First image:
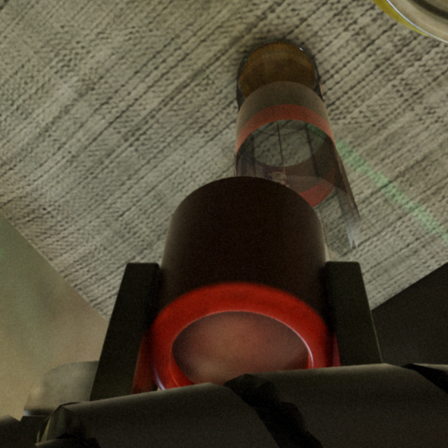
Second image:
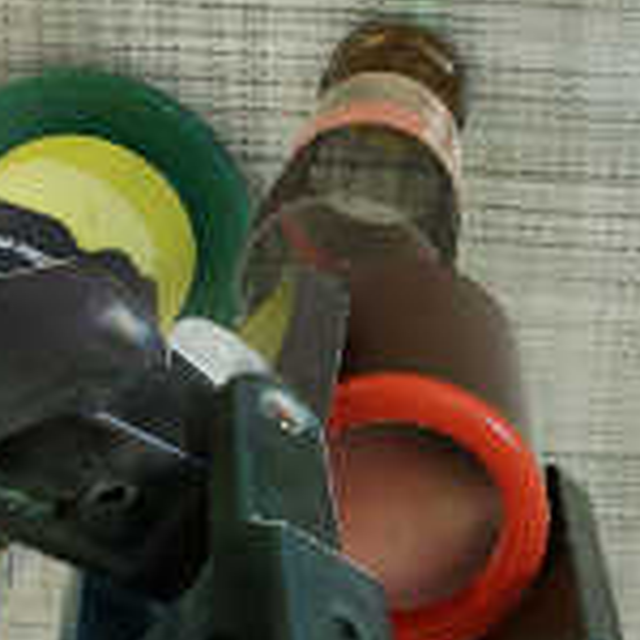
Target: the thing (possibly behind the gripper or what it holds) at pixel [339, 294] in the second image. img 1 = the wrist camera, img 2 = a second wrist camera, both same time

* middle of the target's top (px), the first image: x=295, y=231
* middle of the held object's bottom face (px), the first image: x=244, y=242
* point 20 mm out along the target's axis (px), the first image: x=303, y=279
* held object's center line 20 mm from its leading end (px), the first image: x=243, y=298
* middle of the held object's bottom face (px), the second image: x=393, y=377
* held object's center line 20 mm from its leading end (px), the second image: x=387, y=449
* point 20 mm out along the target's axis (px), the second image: x=318, y=359
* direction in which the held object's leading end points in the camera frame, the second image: [0.05, -0.22, 0.97]
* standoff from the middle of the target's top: 6.5 mm
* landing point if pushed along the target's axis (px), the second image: x=398, y=355
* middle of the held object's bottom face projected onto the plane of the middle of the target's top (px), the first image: x=244, y=228
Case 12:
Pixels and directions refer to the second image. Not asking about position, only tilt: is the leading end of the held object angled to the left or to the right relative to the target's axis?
left
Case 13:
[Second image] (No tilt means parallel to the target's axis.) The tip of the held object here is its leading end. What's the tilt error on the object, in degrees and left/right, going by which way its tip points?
3° left
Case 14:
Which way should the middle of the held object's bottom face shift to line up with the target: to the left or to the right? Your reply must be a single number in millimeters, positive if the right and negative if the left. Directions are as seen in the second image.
-10.8
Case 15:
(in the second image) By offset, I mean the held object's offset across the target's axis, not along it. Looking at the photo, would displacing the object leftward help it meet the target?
Yes
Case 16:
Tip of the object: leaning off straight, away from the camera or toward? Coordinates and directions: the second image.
Away
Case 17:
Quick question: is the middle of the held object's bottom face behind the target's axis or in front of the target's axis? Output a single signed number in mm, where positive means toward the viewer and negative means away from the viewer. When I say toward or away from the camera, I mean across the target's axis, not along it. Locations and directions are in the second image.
-7.3
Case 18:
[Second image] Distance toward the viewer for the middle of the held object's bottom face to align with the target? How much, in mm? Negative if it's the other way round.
7.3
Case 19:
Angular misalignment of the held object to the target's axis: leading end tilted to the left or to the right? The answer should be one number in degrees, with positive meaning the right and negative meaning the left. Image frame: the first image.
1
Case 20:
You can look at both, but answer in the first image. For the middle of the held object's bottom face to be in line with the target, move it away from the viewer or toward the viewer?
away
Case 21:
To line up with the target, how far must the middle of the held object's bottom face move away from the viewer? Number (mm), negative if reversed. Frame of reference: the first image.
2.0
